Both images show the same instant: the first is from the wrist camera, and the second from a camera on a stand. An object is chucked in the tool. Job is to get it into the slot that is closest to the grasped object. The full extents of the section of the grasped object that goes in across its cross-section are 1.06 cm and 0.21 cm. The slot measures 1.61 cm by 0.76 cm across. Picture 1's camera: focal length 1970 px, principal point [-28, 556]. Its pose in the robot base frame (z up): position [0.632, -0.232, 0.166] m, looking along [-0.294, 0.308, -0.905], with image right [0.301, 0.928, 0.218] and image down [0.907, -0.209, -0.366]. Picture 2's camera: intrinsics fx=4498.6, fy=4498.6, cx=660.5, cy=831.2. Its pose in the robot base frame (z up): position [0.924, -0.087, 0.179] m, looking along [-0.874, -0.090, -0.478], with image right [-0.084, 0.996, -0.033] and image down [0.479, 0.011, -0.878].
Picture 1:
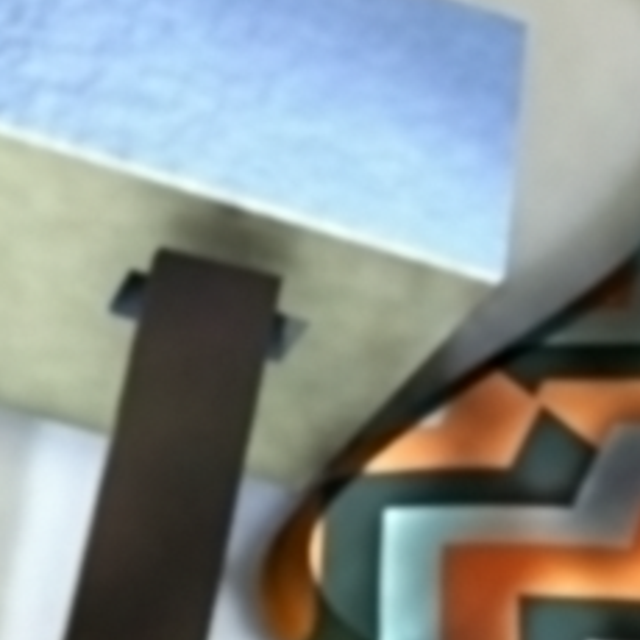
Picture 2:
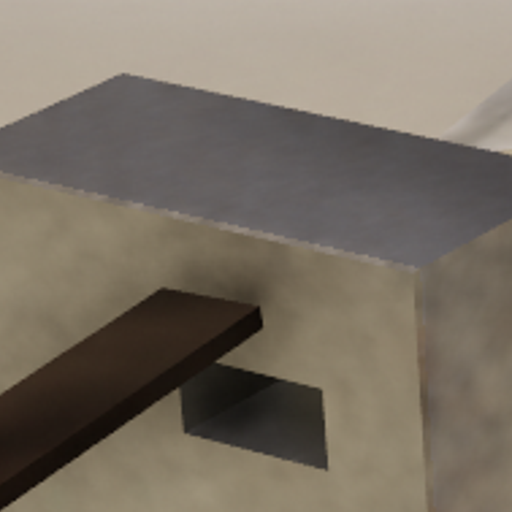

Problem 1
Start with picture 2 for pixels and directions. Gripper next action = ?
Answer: Swing the object's tail end 5° toward the top of the picture and 4° to the near side, pivoting on its leading end. Move the object 9.4 mm toward the bottom of the picture and 3.3 mm to the far side. Then push it straight in.

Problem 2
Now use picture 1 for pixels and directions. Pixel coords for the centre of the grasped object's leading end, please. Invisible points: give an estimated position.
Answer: [218, 263]

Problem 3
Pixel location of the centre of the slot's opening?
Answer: [206, 317]

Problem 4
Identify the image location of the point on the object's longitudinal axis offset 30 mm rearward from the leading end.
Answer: [144, 612]

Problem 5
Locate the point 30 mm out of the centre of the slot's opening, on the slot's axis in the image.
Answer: [152, 637]

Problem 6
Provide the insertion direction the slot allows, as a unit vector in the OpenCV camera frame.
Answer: [0.19, -0.89, 0.41]

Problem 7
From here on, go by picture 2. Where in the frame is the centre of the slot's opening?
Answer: [252, 411]

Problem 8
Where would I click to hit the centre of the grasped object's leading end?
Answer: [214, 306]

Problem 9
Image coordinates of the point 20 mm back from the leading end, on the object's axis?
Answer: [63, 410]

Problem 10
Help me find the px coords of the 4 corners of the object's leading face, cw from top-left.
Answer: [166, 284], [259, 306], [263, 328], [170, 306]

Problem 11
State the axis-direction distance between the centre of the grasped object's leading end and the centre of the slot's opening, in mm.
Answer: 1.1 mm

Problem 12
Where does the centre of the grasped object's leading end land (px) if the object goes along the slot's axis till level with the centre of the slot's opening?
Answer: [222, 301]

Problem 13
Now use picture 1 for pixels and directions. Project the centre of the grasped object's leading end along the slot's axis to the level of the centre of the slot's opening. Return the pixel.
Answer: [220, 252]
